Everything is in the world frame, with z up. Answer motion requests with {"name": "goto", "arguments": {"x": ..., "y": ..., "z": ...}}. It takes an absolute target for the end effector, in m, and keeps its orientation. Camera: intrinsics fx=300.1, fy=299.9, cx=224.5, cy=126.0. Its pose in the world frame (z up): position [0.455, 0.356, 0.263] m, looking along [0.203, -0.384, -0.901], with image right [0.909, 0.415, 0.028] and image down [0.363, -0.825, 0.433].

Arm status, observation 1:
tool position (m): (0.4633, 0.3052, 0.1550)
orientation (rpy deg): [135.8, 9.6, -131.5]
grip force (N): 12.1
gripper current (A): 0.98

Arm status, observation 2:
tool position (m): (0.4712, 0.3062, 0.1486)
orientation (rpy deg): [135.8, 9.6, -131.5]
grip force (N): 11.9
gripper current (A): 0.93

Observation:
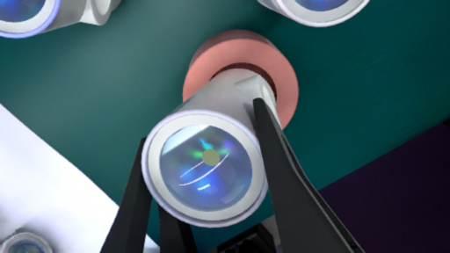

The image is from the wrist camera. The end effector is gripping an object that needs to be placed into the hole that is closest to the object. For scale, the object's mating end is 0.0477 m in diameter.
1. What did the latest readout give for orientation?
[135.8, 9.6, -131.5]
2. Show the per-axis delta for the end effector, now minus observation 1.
(0.0079, 0.0010, -0.0064)
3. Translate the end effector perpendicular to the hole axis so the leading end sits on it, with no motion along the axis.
{"name": "goto", "arguments": {"x": 0.4719, "y": 0.3088, "z": 0.1486}}
